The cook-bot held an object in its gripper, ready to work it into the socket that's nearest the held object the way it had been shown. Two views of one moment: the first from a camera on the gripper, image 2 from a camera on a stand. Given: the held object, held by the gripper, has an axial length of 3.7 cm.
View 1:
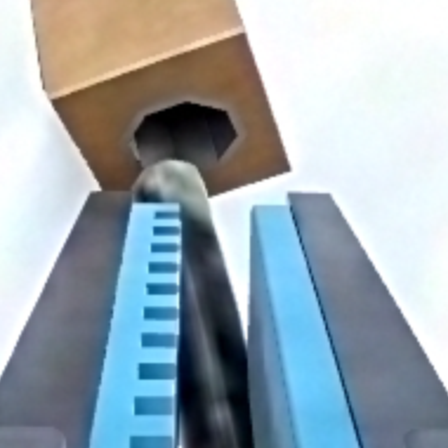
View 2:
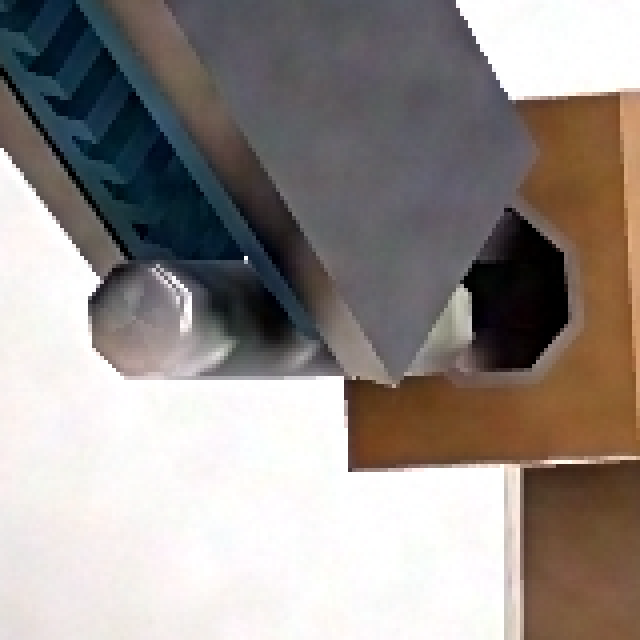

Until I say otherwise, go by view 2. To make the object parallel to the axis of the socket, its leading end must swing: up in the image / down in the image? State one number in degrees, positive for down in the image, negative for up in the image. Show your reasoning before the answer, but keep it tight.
Leading end at [427, 319]
30 mm back along its center line: [196, 319]
If it were straight, that would be at [205, 319]
The difference has a component of 0.3 px up in the image
At about 17.96 px/mm, that's 0.3 / 17.96 = 0.0 mm
Its tail end leans asin(0.0 / 30) = 0° that way
Answer: 0
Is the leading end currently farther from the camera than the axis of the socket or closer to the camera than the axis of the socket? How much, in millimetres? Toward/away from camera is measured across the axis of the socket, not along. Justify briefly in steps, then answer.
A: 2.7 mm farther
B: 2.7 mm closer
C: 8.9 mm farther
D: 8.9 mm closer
View 2: leading end at [427, 319], socket at [488, 290]
View 1: leading end at [166, 177], socket at [183, 138]
Let g be the gap along the axis, d the offset away from view 2's camera, and s the offset downward in view 2
s ≈ 1.7 mm
In view 2 it looks 3.6 mm out along the axis: 0.41 g + 0.91 d = 3.6
In view 1 it looks 3.3 mm out along the axis: 0.74 g + 0.03 d + 0.67 s = 3.3
Solving: g = 2.8 mm, d = 2.7 mm
Answer: A
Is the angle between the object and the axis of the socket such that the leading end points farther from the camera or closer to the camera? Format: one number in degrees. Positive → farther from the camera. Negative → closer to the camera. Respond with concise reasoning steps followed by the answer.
Leading end at [427, 319]
30 mm back along its center line: [196, 319]
If it were straight, that would be at [205, 319]
The difference has a component of 8.7 px farther from the camera
At about 16.18 px/mm, that's 8.7 / 16.18 = 0.5 mm
Its tail end leans asin(0.5 / 30) = 1° that way, so its leading end points closer to the camera
Answer: -1
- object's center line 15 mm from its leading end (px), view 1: [192, 300]
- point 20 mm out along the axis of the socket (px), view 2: [345, 289]
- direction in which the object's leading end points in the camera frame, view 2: [0.40, -0.01, 0.91]
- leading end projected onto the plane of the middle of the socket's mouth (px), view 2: [446, 319]
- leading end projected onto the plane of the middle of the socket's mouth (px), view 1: [161, 157]
